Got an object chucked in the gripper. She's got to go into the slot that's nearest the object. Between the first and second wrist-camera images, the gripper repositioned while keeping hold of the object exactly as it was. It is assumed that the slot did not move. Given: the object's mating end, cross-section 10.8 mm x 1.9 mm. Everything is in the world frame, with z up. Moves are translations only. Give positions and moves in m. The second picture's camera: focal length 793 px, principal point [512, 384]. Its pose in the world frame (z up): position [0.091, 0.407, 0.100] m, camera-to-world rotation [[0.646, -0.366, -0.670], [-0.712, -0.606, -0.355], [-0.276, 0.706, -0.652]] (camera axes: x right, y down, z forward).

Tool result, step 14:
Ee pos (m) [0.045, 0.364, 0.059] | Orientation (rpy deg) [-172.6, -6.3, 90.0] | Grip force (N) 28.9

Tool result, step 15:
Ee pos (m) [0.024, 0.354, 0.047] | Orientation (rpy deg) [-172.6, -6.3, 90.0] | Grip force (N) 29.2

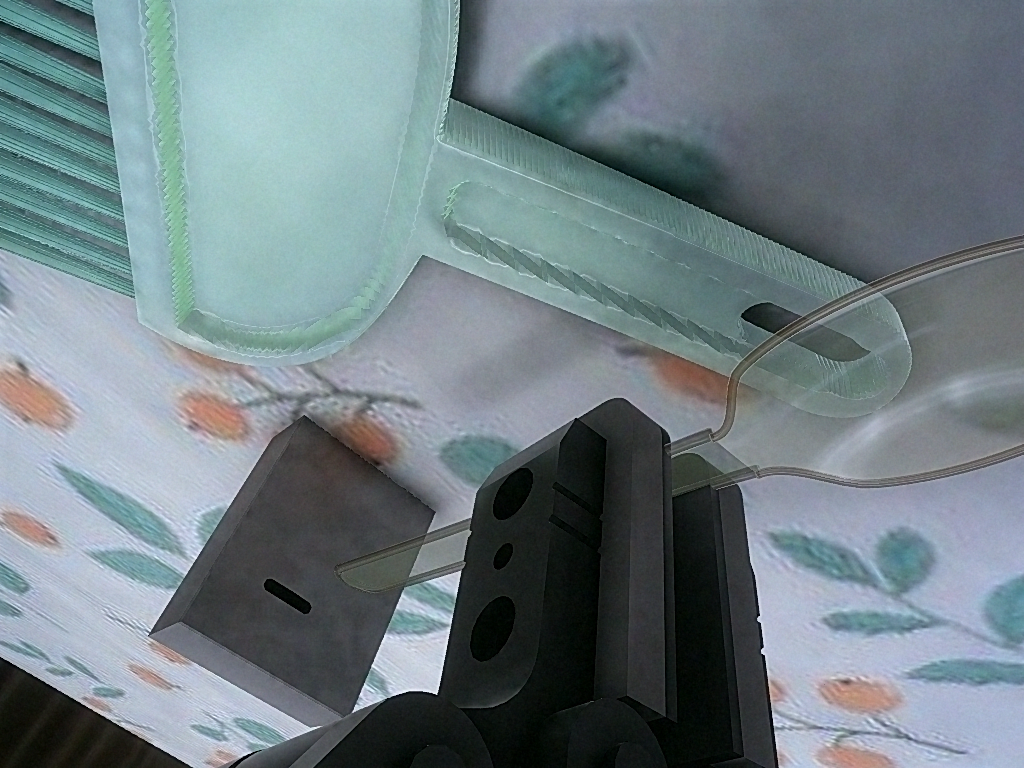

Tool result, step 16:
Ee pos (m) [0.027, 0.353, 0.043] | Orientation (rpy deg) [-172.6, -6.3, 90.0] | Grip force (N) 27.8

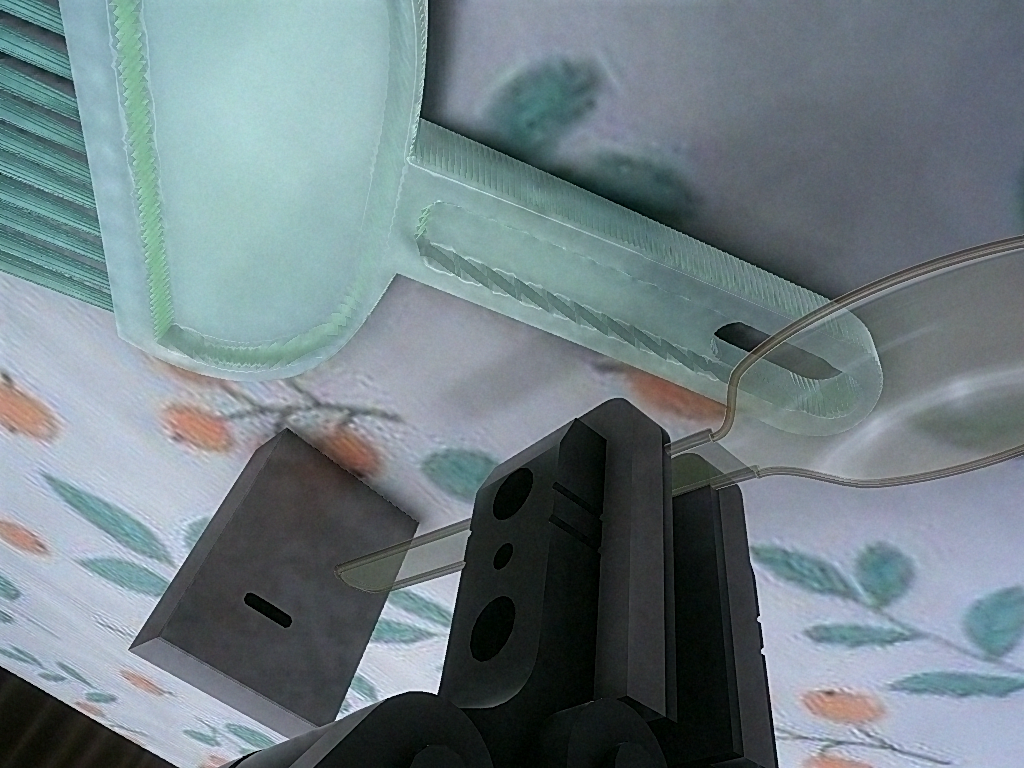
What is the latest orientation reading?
[-172.6, -6.3, 90.0]
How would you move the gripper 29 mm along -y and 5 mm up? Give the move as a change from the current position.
[0.000, -0.029, 0.005]
